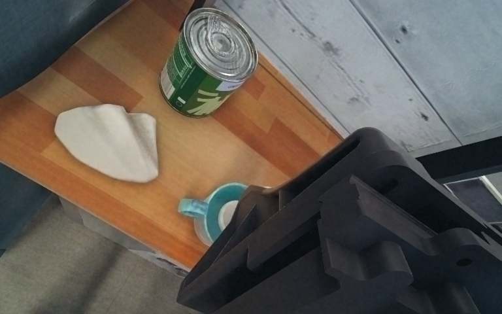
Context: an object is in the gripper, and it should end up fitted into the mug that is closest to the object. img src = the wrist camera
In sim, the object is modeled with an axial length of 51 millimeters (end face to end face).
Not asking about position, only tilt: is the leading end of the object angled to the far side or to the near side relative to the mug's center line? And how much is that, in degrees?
1.9° to the far side
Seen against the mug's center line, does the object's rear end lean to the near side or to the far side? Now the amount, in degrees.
1.9° to the near side
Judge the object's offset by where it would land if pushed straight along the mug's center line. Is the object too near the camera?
Yes
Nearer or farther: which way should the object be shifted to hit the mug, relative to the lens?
Farther
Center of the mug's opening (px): [237, 217]
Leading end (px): [234, 219]
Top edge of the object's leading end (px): [231, 201]
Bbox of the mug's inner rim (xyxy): [206, 184, 265, 253]
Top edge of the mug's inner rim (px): [232, 184]
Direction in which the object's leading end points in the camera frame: [-0.49, 0.33, 0.80]
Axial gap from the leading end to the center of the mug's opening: 3.5 mm
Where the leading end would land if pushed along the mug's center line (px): [232, 220]
